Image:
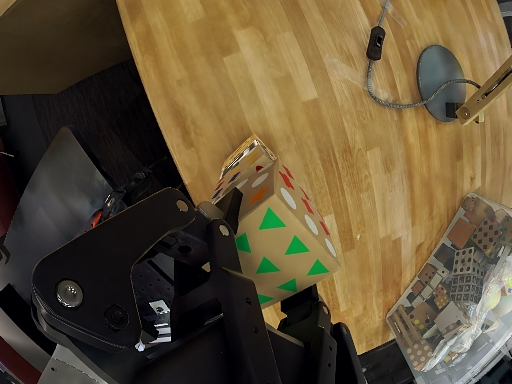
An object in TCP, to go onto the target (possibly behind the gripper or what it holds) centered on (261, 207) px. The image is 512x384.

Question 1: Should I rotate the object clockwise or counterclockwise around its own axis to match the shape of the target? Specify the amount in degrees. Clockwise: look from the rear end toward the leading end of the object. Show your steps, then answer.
Across its leading end, its midline runs from (238, 229) to (302, 188)
Matched to the target, that would run from (240, 231) to (299, 185)
So it's rolled about 5° clockwise
So: counterclockwise, 5°
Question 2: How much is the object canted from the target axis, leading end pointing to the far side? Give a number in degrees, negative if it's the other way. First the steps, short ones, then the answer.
Leading end at (268, 210)
50 mm back along its center line: (267, 258)
If it were straight, that would be at (279, 249)
The difference has a component of 6.7 px to the far side
At about 1.57 px/mm, that's 6.7 / 1.57 = 4.3 mm
Its rear end leans asin(4.3 / 50) = 5° that way, so its leading end points to the near side
So: -5
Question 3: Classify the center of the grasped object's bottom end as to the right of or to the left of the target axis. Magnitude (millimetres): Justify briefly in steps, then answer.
Leading end at (268, 210), target at (261, 207)
Gap along the axis ≈ 7.6 mm
Pushed straight on, it lands at (267, 206)
Its miss has a component of 5.9 px right
Scale that way ≈ 1.37 px/mm
Offset = 5.9 / 1.37 = 4.3 mm
So: right, 4.3 mm
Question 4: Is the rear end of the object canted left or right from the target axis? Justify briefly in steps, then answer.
Leading end at (268, 210)
50 mm back along its center line: (267, 258)
If it were straight, that would be at (279, 249)
The difference has a component of 13.6 px left
At about 1.96 px/mm, that's 13.6 / 1.96 = 6.9 mm
Its rear end leans asin(6.9 / 50) = 8° that way, so its leading end points right
So: left
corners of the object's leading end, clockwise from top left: (212, 202), (277, 155), (323, 217), (261, 253)
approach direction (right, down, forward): [-0.06, -0.33, 0.94]
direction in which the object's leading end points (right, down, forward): [0.06, -0.43, 0.90]
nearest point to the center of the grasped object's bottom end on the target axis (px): (262, 211)
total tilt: 9°
